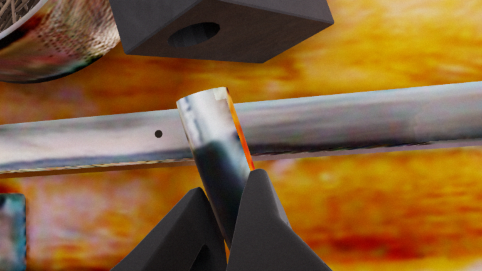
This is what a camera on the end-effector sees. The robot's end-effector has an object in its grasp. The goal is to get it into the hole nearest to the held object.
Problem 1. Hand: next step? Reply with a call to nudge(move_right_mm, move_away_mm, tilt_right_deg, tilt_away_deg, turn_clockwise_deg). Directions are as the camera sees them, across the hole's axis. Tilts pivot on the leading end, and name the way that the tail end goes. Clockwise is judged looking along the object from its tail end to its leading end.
nudge(2.7, 3.7, 0, -5, 0)
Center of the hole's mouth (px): (193, 35)
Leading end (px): (201, 94)
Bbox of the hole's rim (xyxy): [167, 22, 220, 47]
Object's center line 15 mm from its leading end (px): (220, 152)
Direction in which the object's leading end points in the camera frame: [-0.31, -0.95, 0.06]
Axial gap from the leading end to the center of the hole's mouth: 16.6 mm
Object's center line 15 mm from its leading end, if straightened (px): (219, 152)
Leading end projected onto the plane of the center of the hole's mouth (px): (182, 33)
